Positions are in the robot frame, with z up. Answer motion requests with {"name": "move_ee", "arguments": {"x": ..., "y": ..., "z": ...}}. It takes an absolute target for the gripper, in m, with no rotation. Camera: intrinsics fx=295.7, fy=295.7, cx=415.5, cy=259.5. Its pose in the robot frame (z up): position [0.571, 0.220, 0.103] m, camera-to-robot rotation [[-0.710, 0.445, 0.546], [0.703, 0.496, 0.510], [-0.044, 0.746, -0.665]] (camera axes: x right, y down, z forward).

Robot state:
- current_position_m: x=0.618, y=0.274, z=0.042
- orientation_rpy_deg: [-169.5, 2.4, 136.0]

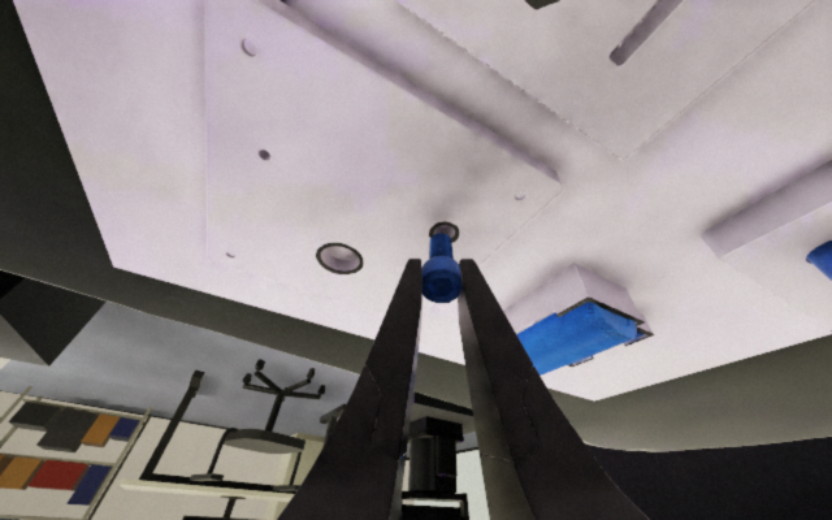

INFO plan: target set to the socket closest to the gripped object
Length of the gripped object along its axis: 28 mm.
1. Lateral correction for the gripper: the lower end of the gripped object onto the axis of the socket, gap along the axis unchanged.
{"name": "move_ee", "arguments": {"x": 0.619, "y": 0.278, "z": 0.042}}
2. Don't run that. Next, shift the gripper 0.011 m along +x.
{"name": "move_ee", "arguments": {"x": 0.629, "y": 0.274, "z": 0.042}}
